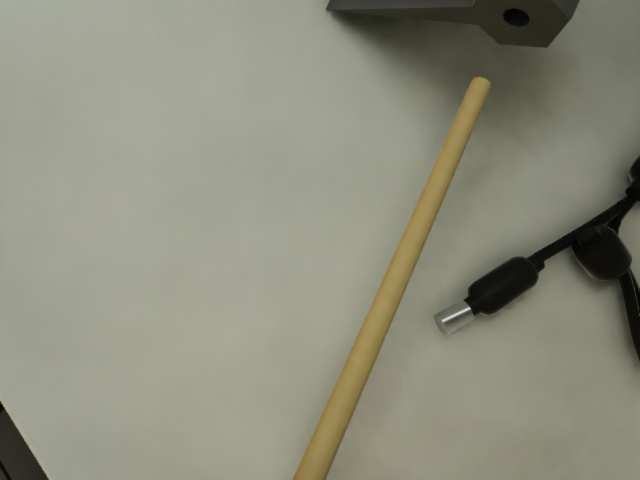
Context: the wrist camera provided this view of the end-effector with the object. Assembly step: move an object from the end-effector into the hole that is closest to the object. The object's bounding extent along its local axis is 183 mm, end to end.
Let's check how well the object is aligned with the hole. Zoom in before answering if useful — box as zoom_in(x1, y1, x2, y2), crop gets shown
zoom_in(300, 0, 560, 260)
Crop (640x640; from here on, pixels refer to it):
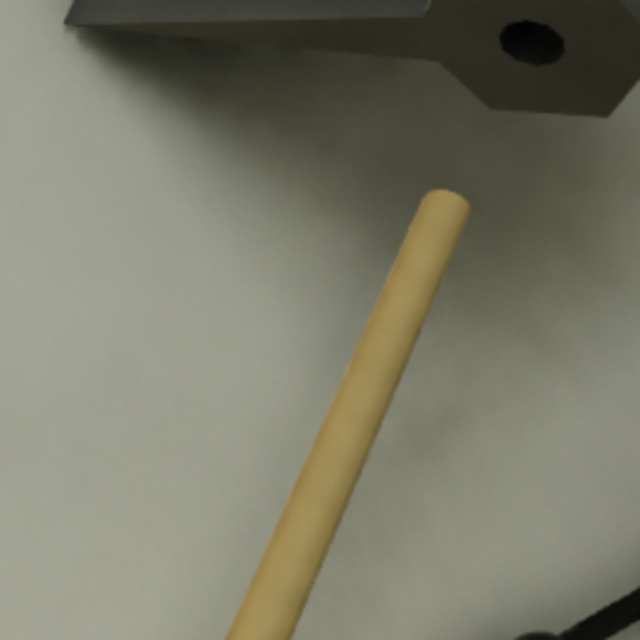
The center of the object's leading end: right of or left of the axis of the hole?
left
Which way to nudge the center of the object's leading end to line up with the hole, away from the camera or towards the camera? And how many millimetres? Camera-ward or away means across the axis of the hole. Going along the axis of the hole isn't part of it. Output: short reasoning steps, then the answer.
Leading end at x=446, y=205, hole at x=531, y=43
Gap along the axis ≈ 11.0 mm
Pushed straight in, it lands at x=493, y=100
Its miss has a component of 66.2 px away from the camera
Scale that way ≈ 7.37 px/mm
Offset = 66.2 / 7.37 = 9.0 mm
Answer: towards, 9.0 mm
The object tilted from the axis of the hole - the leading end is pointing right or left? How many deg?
0°
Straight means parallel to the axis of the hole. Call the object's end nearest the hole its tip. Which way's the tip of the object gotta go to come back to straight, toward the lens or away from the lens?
Toward
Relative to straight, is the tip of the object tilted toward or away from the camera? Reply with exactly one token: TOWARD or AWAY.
AWAY
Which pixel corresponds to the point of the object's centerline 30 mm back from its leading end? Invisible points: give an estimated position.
x=319, y=497
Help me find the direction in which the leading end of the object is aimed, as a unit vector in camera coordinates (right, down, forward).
[0.42, -0.88, 0.20]
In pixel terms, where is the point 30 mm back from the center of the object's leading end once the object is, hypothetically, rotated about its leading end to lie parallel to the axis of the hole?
x=314, y=505
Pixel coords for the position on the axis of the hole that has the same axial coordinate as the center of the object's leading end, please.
x=481, y=157
